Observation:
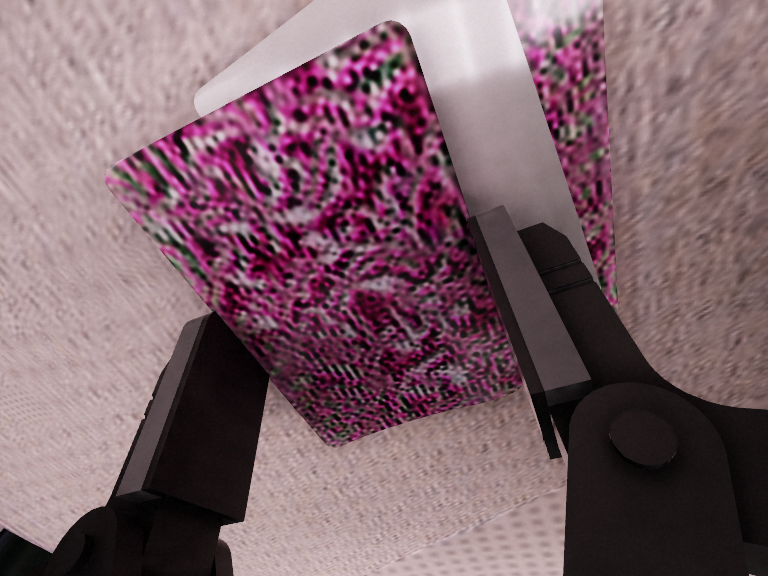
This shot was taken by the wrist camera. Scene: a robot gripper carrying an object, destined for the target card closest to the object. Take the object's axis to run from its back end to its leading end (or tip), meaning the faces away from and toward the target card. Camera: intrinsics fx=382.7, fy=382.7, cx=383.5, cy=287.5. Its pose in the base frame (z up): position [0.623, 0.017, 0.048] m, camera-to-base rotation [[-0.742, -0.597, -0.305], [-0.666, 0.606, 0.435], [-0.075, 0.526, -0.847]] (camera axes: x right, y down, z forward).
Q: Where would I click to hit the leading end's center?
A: (356, 299)

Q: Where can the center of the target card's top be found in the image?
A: (424, 223)

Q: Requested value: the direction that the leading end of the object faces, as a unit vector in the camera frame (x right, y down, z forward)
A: [-0.02, -0.57, 0.82]

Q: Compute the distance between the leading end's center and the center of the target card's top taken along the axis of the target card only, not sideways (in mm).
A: 8.3 mm

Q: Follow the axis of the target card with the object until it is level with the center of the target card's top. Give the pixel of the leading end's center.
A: (361, 280)

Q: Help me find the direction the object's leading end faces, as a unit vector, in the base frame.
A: [0.11, 0.02, -0.99]

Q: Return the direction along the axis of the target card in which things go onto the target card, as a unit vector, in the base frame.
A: [0.00, 0.00, -1.00]

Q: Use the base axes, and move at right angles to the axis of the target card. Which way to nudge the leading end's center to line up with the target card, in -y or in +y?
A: -y

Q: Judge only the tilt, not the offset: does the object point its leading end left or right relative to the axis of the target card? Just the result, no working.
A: Left

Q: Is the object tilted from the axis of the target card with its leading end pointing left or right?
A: Left

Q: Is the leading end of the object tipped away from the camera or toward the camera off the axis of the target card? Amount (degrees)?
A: Toward, 3°

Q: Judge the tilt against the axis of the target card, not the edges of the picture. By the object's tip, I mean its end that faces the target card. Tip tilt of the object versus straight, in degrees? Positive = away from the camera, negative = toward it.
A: -3°

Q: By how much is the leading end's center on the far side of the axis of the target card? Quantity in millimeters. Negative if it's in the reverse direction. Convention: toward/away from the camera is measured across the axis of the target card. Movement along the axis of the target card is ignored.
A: 16.2

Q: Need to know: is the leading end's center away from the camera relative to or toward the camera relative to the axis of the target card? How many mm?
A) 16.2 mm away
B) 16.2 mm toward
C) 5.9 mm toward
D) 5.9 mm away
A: A
